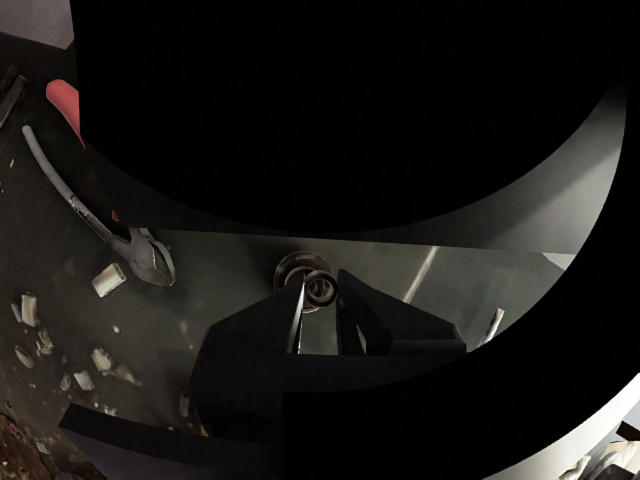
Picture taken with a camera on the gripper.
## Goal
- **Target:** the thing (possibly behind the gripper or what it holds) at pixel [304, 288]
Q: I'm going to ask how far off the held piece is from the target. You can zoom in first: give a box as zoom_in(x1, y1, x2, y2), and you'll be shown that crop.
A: zoom_in(270, 220, 400, 350)
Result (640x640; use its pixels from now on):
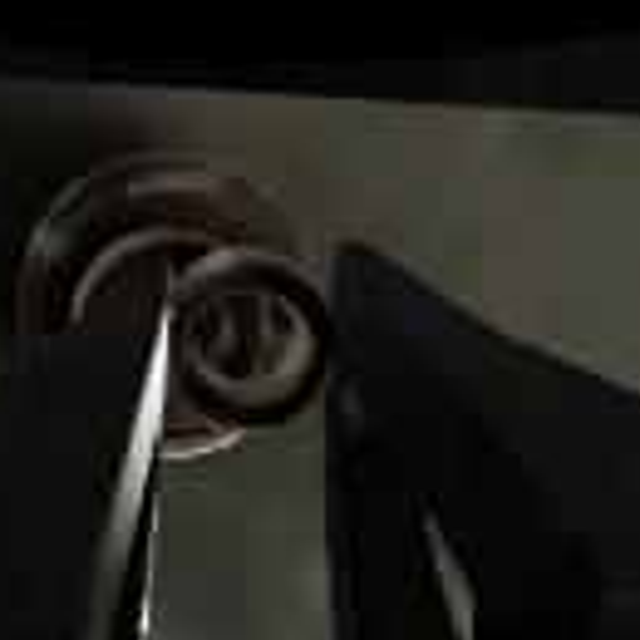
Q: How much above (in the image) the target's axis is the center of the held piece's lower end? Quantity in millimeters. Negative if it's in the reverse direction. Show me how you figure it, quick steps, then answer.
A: Leading end at (243, 329), target at (172, 336)
Gap along the axis ≈ 2.2 mm
Pushed straight on, it lands at (241, 324)
Its miss has a component of 10.0 px up in the image
Scale that way ≈ 10.17 px/mm
Offset = 10.0 / 10.17 = 1.0 mm
=> 1.0
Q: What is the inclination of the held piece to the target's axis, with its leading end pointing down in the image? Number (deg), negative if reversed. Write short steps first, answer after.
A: Leading end at (243, 329)
10 mm back along its center line: (248, 351)
If it were straight, that would be at (255, 352)
The difference has a component of 1.9 px up in the image
At about 10.98 px/mm, that's 1.9 / 10.98 = 0.2 mm
Its tail end leans asin(0.2 / 10) = 1° that way, so its leading end points down in the image
=> 1
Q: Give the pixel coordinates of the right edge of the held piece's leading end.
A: (328, 328)
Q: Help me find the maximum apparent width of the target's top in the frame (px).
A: 198
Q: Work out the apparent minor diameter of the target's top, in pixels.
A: 190
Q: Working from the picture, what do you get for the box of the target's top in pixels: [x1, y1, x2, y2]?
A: [72, 239, 270, 431]
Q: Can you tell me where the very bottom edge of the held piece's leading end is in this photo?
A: (243, 411)
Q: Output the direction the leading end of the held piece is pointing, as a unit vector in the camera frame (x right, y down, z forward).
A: [-0.05, -0.05, 1.00]
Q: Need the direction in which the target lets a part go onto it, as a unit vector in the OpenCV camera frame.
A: [-0.11, -0.06, 0.99]
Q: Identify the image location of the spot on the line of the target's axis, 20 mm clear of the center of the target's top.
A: (187, 386)
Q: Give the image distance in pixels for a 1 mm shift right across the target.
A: 10.4
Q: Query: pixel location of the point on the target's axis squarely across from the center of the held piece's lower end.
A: (173, 341)
